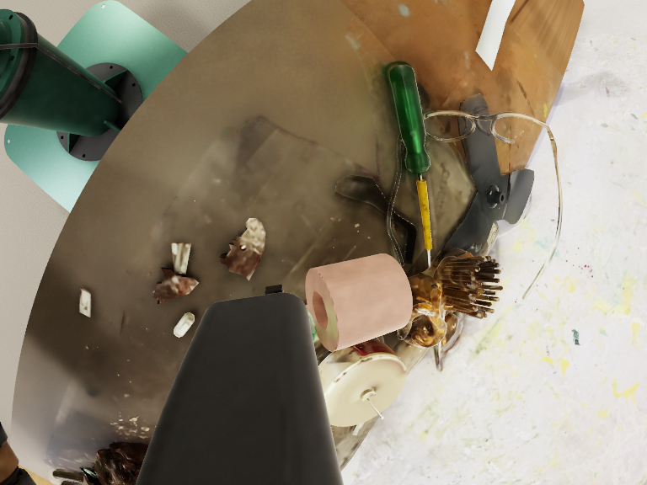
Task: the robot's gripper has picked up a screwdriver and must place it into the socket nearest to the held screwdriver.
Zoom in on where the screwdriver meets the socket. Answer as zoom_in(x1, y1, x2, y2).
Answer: zoom_in(260, 280, 360, 380)
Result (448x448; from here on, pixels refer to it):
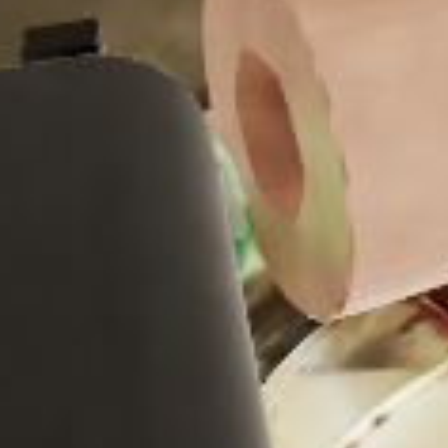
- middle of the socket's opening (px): (267, 136)
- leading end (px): (239, 195)
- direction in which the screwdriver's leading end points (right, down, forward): [0.93, -0.23, 0.29]

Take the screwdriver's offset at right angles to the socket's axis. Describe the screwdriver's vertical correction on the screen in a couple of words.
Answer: Move it up

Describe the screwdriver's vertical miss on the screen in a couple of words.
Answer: Too far down

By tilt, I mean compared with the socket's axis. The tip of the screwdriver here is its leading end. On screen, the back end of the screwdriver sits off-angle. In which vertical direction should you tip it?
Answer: Up

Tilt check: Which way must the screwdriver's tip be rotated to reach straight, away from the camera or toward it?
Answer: The tip must be rotated 4.3° away from the camera.

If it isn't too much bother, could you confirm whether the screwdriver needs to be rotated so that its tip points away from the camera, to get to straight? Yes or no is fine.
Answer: Yes
